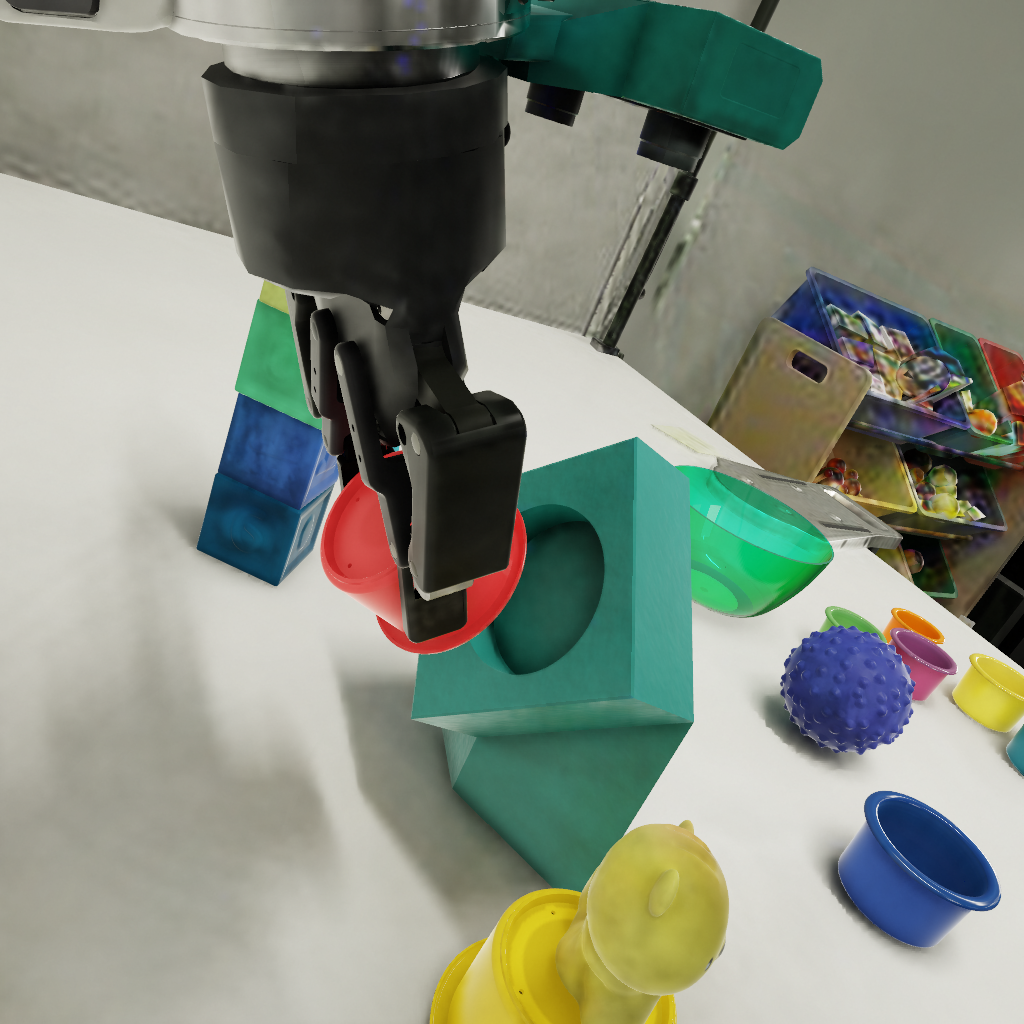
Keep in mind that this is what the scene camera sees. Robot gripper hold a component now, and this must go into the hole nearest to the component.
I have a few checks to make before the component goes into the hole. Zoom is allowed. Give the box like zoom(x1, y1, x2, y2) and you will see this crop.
zoom(240, 390, 690, 840)
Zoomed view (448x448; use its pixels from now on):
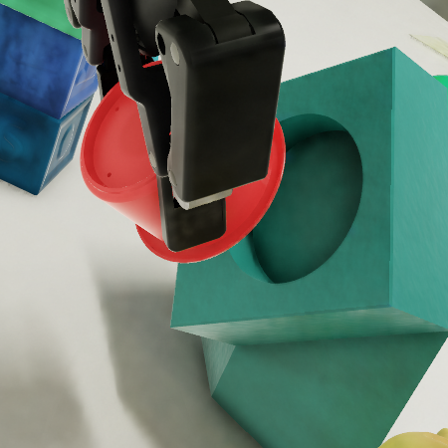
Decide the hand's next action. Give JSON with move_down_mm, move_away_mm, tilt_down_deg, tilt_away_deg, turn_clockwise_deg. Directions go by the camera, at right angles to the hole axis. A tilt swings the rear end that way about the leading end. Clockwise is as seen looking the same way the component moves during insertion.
{"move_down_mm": -7.4, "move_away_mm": -2.1, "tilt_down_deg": 8, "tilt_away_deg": 3, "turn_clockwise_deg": 0}
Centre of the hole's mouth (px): (288, 195)
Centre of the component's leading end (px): (209, 178)
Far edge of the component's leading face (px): (157, 151)
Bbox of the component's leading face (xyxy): [138, 100, 287, 264]
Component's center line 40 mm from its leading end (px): (143, 129)
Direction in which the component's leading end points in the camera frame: [0.53, 0.48, 0.70]
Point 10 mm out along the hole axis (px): (273, 188)
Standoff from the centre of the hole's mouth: 42 mm
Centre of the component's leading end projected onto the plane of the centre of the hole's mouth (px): (278, 210)
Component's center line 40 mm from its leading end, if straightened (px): (131, 141)
